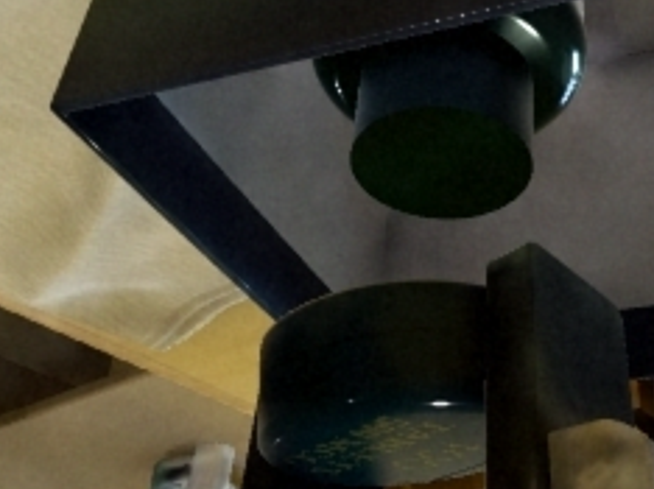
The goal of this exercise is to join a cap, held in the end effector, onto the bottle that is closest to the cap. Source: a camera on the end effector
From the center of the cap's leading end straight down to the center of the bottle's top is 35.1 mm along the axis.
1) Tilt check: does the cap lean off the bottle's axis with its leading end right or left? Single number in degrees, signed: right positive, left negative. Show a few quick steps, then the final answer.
Leading end at [403, 340]
10 mm back along its center line: [409, 409]
If it were straight, that would be at [397, 407]
The difference has a component of 11.1 px right
At about 7.45 px/mm, that's 11.1 / 7.45 = 1.5 mm
Its back end leans asin(1.5 / 10) = 9° that way, so its leading end points left
So: -9
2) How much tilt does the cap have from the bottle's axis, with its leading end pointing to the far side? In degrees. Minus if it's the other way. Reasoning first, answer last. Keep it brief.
If it were straight, the cap would be seen about 64° from end-on
It's seen about 68° from end-on
Its back end leans 68 - 64 = 4° to the far side, so its leading end points to the near side
So: -4
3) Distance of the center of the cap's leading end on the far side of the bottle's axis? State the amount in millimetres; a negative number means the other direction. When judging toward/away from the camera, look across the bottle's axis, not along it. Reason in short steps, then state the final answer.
Leading end at [403, 340], bottle at [441, 167]
Gap along the axis ≈ 35.1 mm
Pushed straight on, it lands at [419, 146]
Its miss has a component of 19.7 px to the near side
Scale that way ≈ 3.76 px/mm
Offset = 19.7 / 3.76 = 5.2 mm
So: -5.2
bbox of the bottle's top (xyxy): [349, 106, 532, 219]
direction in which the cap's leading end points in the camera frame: [-0.11, -0.86, 0.49]
